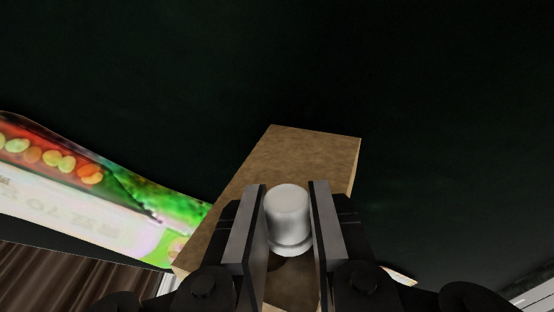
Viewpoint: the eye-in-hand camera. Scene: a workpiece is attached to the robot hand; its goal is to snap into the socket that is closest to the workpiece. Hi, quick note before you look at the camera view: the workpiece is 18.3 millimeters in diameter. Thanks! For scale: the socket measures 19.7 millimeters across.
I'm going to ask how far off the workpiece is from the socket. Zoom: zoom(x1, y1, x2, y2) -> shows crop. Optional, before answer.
zoom(230, 150, 390, 310)
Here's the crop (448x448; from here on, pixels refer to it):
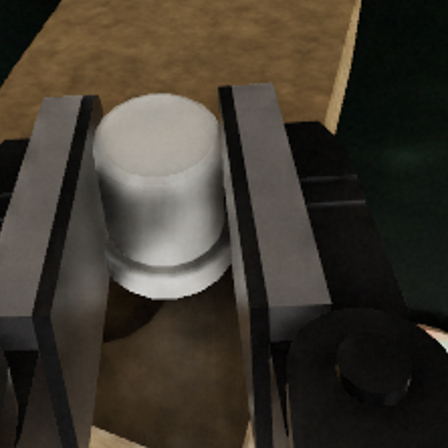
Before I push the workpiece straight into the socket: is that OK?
No. Swing the workpiece's tail end 5° toward the viewer, pivoting on its leading end. Shift the workpiece 9.5 mm to the left and 0.9 mm toward the viewer. Then slide it straight in.
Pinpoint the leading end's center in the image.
[166, 238]
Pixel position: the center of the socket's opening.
[98, 270]
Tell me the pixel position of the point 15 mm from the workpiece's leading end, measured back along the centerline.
[159, 157]
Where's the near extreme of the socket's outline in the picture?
[105, 343]
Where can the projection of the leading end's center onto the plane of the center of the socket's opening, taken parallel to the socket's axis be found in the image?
[168, 253]
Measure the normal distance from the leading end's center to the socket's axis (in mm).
9.6 mm
